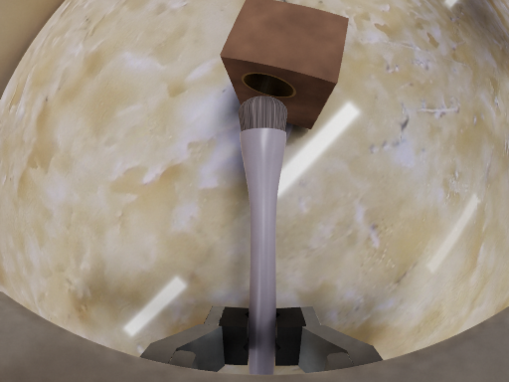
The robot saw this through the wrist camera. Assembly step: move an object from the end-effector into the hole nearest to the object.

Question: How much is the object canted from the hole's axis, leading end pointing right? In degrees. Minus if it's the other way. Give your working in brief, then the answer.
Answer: Leading end at (262, 97)
50 mm back along its center line: (263, 242)
If it were straight, that would be at (221, 236)
The difference has a component of 41.8 px right
At about 2.95 px/mm, that's 41.8 / 2.95 = 14.2 mm
Its back end leans asin(14.2 / 50) = 16° that way, so its leading end points left
Answer: -16

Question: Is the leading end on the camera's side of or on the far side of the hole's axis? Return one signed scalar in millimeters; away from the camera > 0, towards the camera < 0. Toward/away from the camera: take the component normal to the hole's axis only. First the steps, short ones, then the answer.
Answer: Leading end at (262, 97), hole at (268, 85)
Gap along the axis ≈ 6.2 mm
Pushed straight in, it lands at (267, 83)
Its miss has a component of 2.3 px towards the camera
Scale that way ≈ 1.15 px/mm
Offset = 2.3 / 1.15 = 2.0 mm
Answer: -2.0

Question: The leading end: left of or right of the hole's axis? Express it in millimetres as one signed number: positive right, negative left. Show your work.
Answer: Leading end at (262, 97), hole at (268, 85)
Gap along the axis ≈ 6.2 mm
Pushed straight in, it lands at (267, 83)
Its miss has a component of 1.8 px left
Scale that way ≈ 2.76 px/mm
Offset = 1.8 / 2.76 = 0.7 mm
Answer: -0.7

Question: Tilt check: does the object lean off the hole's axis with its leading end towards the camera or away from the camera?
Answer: Away
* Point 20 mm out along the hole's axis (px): (252, 135)
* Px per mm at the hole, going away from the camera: 1.1
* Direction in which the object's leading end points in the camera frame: [0.00, -1.00, 0.00]
